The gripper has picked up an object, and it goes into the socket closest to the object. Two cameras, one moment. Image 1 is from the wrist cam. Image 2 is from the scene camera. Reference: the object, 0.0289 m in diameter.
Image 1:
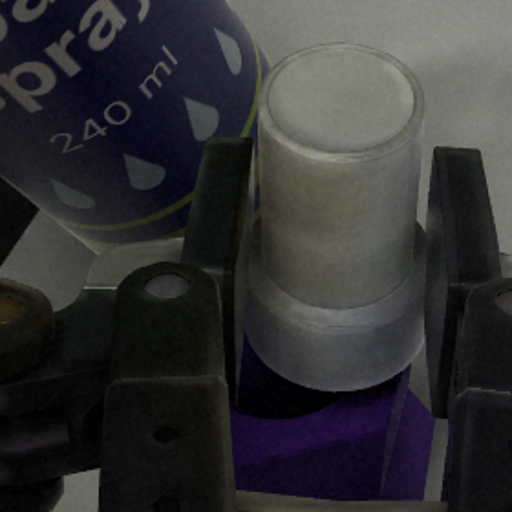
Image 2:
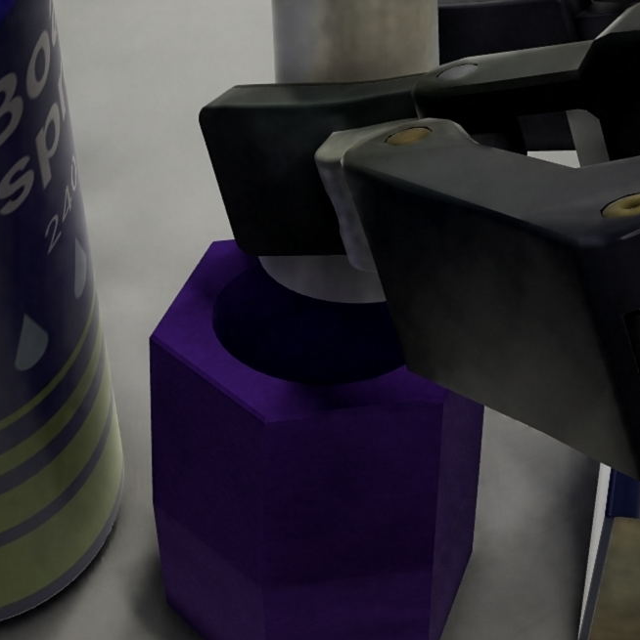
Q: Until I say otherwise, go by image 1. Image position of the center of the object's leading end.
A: [335, 314]

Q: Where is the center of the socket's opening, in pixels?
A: [276, 334]

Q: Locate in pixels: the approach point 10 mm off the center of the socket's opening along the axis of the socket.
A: [275, 300]

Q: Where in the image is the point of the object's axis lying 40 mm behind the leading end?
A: [341, 134]

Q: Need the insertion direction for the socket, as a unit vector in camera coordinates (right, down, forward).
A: [0.01, 0.57, 0.82]

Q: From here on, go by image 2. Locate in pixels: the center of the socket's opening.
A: [323, 316]

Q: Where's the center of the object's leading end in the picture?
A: [362, 247]

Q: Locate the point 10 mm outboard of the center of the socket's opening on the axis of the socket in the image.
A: [324, 256]

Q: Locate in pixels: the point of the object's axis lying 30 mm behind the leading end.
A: [355, 53]

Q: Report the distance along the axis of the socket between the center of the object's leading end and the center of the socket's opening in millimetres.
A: 6.3 mm

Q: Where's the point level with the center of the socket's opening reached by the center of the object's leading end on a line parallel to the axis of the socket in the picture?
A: [361, 284]

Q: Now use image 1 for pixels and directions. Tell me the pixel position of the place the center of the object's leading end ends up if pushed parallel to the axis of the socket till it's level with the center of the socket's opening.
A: [335, 335]

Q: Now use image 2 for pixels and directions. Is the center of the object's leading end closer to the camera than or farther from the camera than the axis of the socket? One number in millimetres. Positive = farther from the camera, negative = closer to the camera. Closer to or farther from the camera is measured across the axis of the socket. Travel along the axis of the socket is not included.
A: +7.8

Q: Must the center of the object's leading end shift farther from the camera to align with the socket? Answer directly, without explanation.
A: no

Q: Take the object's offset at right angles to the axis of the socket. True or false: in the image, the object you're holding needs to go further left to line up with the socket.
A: True

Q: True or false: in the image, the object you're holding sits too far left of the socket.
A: False

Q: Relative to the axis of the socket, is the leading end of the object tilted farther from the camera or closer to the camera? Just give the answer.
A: closer
